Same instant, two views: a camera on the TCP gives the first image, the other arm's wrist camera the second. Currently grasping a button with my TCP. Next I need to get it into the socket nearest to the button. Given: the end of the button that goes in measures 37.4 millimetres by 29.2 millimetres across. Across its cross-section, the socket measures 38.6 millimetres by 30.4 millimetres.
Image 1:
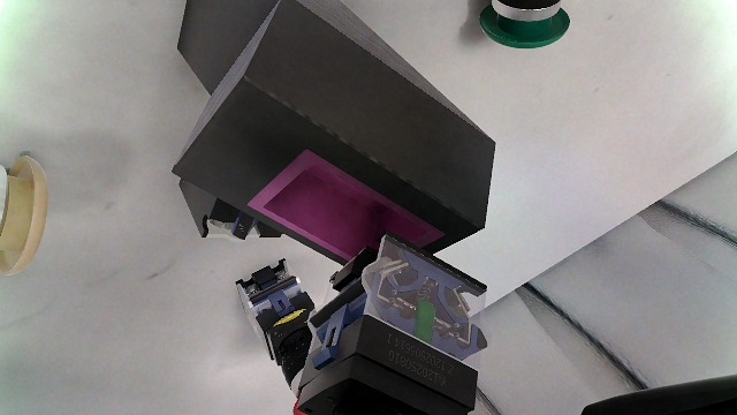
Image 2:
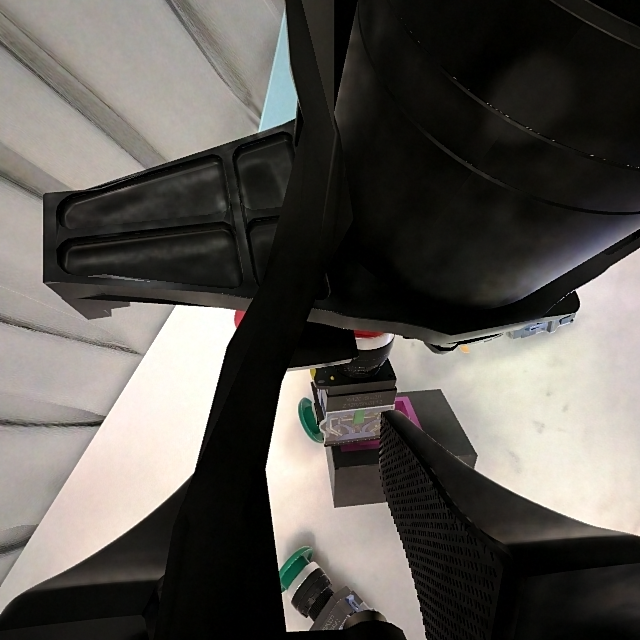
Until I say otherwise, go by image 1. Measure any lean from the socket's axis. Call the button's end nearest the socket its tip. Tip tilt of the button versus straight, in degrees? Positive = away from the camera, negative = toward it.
+5.8°
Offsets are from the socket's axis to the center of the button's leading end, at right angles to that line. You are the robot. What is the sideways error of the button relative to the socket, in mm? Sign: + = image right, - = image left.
+21.1 mm
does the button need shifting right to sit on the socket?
no
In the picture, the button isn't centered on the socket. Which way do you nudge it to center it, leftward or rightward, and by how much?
Leftward, 21.1 mm
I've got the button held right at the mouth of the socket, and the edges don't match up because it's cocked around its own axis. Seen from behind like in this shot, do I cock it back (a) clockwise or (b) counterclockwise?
a
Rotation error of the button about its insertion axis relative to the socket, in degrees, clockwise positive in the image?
-4.3
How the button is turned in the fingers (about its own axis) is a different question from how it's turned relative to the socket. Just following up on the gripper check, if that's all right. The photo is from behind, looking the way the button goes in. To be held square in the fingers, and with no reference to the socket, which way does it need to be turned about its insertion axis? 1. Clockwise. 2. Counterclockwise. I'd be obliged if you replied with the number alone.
2
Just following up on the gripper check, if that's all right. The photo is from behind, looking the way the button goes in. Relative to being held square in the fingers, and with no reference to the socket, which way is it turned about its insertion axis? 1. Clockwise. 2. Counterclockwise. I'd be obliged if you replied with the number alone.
1
